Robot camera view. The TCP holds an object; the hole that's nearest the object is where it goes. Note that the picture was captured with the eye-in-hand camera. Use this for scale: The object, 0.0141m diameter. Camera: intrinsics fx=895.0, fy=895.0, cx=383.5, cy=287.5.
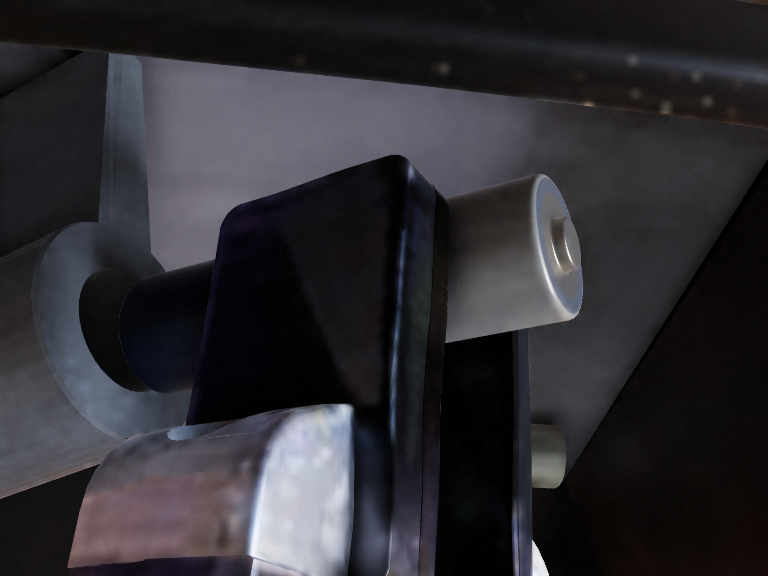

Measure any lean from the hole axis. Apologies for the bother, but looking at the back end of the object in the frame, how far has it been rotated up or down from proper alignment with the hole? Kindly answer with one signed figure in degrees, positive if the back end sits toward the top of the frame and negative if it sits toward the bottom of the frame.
-7°

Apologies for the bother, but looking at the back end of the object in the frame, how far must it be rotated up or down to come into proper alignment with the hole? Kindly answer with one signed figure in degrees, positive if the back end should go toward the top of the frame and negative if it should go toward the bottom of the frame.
+7°

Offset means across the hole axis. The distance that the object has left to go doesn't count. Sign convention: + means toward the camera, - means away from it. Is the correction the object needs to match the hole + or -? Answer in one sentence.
The correction is +.

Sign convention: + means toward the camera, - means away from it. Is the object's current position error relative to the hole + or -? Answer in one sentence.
The error is -.

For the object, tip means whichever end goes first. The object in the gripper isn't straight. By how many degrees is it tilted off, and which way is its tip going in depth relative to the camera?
6°, tip away from the camera

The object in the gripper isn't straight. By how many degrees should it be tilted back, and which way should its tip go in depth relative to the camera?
6°, tip toward the camera

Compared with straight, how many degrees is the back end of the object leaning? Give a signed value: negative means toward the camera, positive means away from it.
-6°

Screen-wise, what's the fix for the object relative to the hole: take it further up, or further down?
Take it further up on the screen.

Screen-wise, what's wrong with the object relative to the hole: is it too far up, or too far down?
It's too far down on the screen.
